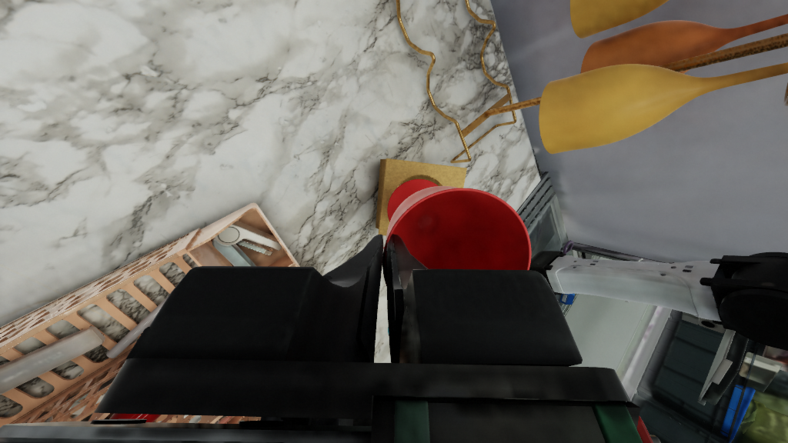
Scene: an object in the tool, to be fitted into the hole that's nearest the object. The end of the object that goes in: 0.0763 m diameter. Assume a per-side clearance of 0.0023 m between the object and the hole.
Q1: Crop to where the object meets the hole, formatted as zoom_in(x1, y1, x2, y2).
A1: zoom_in(340, 110, 510, 280)
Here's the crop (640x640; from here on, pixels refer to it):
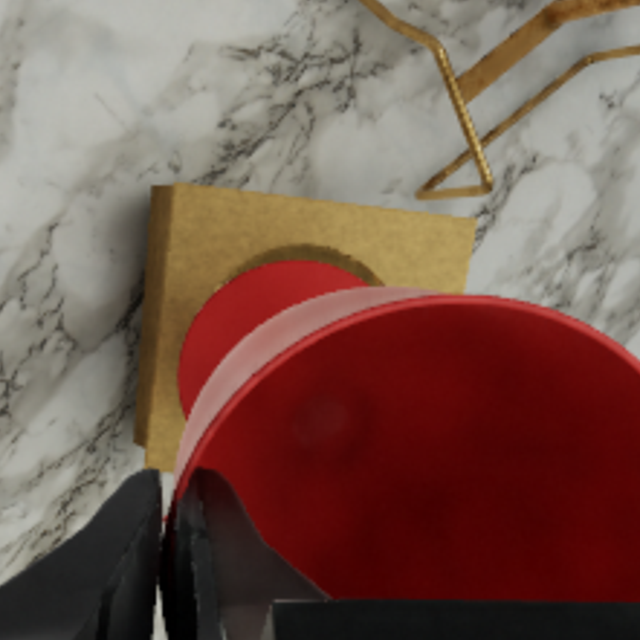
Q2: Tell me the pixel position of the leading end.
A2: (293, 377)
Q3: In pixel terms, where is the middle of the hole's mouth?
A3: (300, 350)
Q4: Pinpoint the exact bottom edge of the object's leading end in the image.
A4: (290, 488)
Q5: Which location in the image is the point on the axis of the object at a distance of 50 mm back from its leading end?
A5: (318, 410)
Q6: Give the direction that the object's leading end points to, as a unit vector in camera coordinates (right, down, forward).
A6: [-0.04, -0.23, 0.97]
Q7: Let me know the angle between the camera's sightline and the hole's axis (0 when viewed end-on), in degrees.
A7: 12 degrees
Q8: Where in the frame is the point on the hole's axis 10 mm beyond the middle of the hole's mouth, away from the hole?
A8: (304, 354)
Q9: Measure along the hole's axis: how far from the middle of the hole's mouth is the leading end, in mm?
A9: Can't tell exactly when looking along the axis: about 22 to 58 mm. A look from the side would settle it.
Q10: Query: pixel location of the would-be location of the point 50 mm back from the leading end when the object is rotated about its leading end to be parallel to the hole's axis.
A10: (317, 410)
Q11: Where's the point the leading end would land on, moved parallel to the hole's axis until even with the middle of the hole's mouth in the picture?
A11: (275, 352)
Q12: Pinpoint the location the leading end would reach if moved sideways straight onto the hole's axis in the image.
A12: (322, 375)
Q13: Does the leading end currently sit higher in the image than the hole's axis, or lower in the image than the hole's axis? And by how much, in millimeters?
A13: lower, 1 mm
